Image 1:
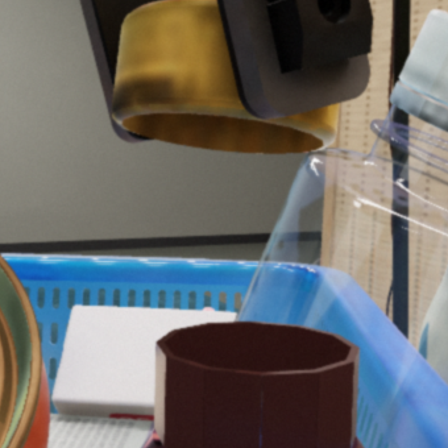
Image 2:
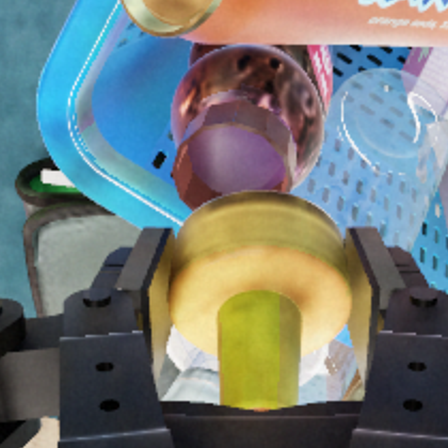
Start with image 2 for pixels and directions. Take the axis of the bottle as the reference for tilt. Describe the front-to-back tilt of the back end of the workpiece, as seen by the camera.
Leaning away from the camera
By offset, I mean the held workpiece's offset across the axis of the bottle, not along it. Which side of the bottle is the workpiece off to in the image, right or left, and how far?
Right, 12 mm
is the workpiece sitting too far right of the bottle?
yes
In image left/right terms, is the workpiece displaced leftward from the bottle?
No
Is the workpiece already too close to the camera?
Yes
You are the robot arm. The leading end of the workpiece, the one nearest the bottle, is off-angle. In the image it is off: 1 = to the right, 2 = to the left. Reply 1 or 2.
2
